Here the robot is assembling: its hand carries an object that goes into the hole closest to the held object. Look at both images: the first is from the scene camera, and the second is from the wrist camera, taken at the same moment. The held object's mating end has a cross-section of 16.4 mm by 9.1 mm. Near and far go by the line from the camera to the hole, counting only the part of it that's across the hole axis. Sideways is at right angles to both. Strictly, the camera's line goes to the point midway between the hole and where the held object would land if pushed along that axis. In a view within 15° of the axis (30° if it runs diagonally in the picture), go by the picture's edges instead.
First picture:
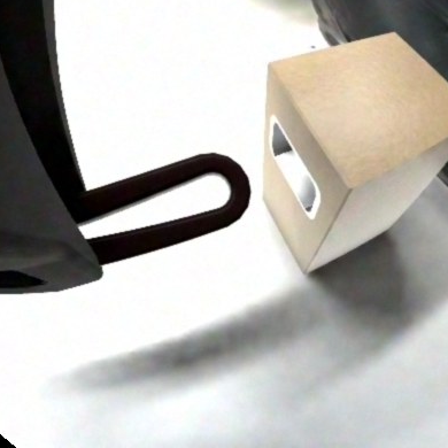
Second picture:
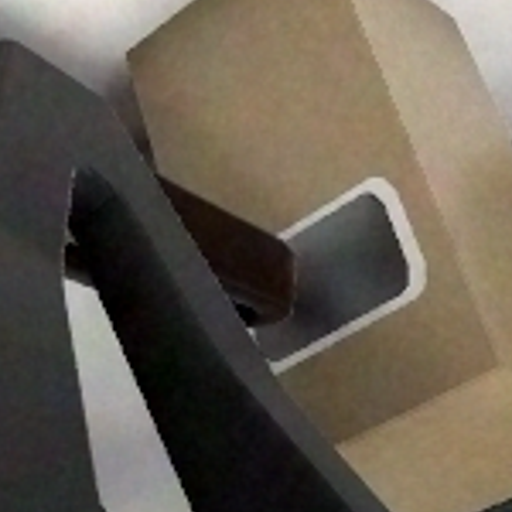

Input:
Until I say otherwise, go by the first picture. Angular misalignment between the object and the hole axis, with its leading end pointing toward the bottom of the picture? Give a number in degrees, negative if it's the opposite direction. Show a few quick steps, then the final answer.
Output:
Leading end at (247, 178)
30 mm back along its center line: (120, 221)
If it were straight, that would be at (119, 220)
The difference has a component of 1.5 px toward the bottom of the picture
At about 4.74 px/mm, that's 1.5 / 4.74 = 0.3 mm
Its tail end leans asin(0.3 / 30) = 1° that way, so its leading end points toward the top of the picture
So: -1

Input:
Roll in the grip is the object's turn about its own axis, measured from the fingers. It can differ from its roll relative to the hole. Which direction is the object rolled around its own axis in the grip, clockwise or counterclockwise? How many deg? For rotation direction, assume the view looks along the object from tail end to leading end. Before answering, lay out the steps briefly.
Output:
Across its leading end, its midline runs from (239, 160) to (254, 197)
Square in the fingers, that would run from (239, 162) to (255, 195)
So it's rolled about 22° clockwise
So: 22° clockwise

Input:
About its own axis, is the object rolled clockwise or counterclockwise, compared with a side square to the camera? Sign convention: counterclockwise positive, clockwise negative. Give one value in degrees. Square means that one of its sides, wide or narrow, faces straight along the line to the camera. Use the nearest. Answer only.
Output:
3

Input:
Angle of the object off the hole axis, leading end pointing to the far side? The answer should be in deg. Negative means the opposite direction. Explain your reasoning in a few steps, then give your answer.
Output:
Leading end at (247, 178)
30 mm back along its center line: (120, 221)
If it were straight, that would be at (119, 220)
The difference has a component of 0.5 px to the far side
At about 1.08 px/mm, that's 0.5 / 1.08 = 0.5 mm
Its tail end leans asin(0.5 / 30) = 1° that way, so its leading end points to the near side
So: -1

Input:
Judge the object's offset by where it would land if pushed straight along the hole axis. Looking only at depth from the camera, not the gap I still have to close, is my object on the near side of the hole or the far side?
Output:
It's on the near side.

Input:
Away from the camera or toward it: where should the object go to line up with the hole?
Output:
Away from it

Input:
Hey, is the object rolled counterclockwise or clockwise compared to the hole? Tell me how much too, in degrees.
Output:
24° clockwise

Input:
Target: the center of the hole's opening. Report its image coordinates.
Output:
(291, 168)

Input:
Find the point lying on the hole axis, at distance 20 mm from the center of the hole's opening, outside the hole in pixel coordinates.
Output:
(215, 196)

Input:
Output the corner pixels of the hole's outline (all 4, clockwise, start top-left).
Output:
(274, 118), (317, 190), (309, 215), (271, 150)

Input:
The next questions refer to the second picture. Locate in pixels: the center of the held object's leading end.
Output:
(264, 298)

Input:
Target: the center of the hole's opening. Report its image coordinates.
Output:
(320, 278)

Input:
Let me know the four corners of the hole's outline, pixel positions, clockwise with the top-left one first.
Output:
(235, 271), (376, 184), (416, 286), (265, 369)

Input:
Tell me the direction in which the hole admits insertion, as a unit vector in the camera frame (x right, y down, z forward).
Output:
[0.72, 0.28, 0.63]

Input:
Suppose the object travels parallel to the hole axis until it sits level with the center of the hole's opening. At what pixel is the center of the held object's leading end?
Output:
(324, 324)

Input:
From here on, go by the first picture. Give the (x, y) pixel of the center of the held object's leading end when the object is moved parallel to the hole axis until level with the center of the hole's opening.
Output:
(296, 160)

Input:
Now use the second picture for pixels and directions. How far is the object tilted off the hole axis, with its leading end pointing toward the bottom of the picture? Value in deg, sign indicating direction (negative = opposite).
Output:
1
